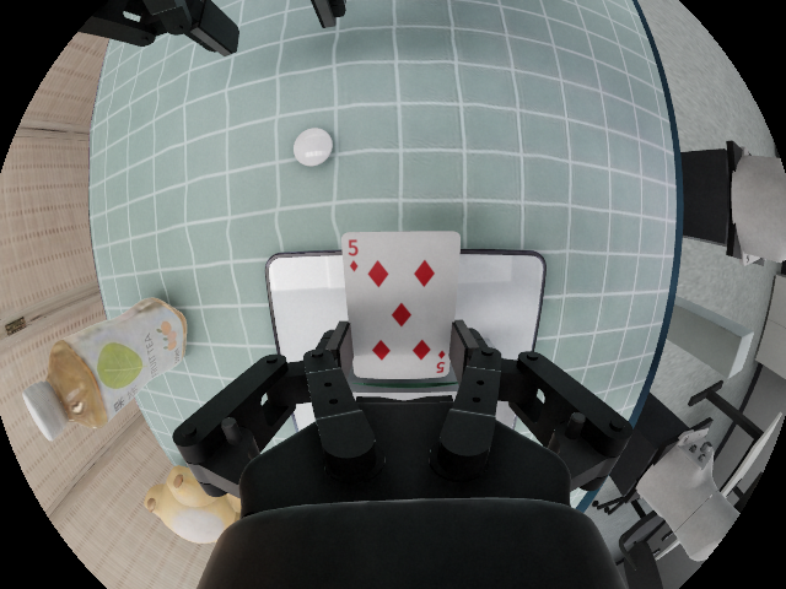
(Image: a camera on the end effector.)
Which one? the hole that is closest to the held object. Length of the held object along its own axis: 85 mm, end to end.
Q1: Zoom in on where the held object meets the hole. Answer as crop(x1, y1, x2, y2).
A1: crop(270, 190, 490, 410)
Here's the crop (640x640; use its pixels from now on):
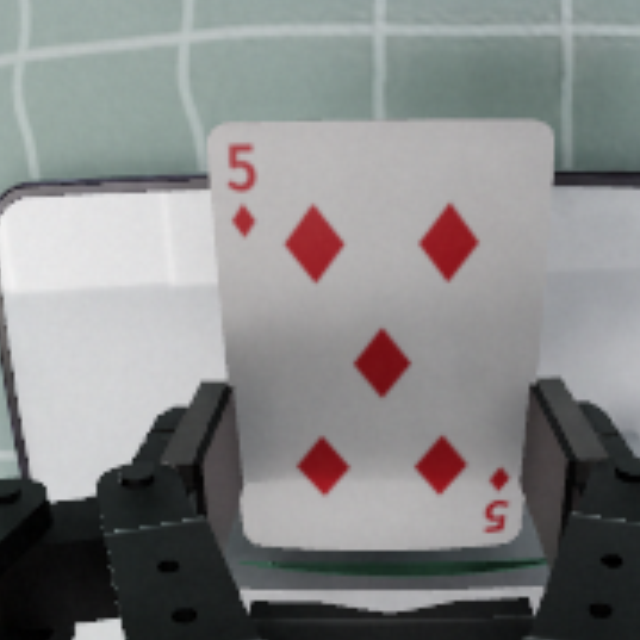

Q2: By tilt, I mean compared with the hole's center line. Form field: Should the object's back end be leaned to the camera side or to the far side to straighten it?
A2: The back end should be leaned 8° to the far side.

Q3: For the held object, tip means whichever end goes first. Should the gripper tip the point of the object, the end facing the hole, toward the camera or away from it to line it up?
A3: Toward the camera

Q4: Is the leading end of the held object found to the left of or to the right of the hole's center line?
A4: left

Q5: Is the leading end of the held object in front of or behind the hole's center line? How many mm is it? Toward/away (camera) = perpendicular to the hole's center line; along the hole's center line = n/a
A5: behind, 1.9 mm
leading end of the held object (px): (382, 547)
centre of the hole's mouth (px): (414, 569)
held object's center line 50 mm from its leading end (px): (382, 323)
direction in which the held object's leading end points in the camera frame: [0.01, 0.91, 0.40]
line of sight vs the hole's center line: 56°
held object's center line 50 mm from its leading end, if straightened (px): (382, 309)
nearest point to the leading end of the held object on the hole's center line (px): (414, 553)
